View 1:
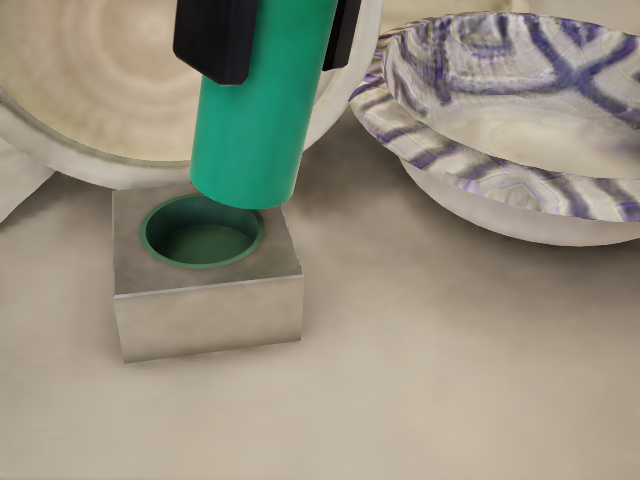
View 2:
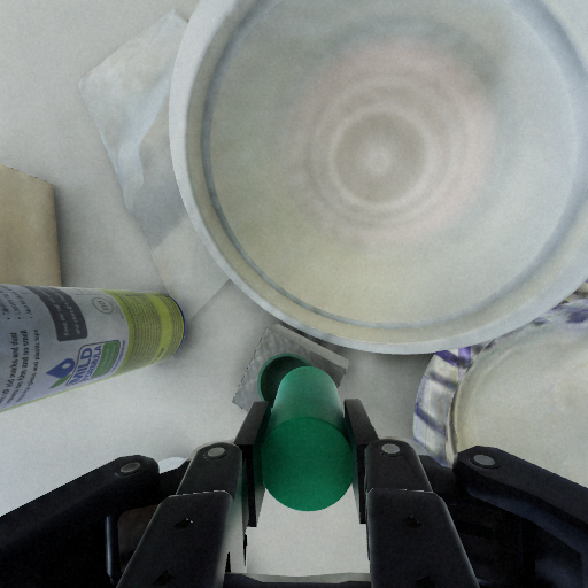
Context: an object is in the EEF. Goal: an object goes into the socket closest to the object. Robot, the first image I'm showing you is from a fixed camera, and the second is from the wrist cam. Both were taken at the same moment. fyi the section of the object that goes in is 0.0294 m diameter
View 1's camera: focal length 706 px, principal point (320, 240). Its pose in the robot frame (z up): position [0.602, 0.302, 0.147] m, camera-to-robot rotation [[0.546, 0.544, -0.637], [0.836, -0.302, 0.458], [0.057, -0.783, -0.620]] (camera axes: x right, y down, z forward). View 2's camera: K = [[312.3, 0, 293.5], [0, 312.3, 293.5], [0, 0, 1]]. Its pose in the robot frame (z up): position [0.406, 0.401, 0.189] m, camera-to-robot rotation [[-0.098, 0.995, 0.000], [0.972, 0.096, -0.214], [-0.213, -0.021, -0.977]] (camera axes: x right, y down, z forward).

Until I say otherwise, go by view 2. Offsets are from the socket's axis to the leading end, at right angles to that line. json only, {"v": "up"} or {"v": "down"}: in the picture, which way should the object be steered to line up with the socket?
{"v": "up"}

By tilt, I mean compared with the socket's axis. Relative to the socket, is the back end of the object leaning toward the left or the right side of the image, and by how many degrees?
Toward the right side, 10 degrees

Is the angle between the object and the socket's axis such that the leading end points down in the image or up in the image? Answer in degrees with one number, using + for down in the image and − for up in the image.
-3

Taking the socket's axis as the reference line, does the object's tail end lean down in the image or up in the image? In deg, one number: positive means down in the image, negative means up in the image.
+3

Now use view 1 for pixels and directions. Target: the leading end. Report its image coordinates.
(241, 180)

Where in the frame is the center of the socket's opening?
(202, 228)

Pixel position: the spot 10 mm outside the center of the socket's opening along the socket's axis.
(200, 199)

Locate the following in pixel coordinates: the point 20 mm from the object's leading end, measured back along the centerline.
(253, 116)

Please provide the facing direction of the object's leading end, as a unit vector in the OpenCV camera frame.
[-0.22, 0.80, 0.55]

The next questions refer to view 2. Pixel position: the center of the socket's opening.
(287, 385)

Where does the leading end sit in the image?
(307, 395)

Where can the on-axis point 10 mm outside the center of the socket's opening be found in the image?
(283, 390)

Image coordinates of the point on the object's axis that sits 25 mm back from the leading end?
(307, 417)

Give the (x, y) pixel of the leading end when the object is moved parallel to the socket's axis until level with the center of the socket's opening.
(311, 388)

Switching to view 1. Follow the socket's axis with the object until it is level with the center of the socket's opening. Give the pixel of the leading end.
(242, 214)
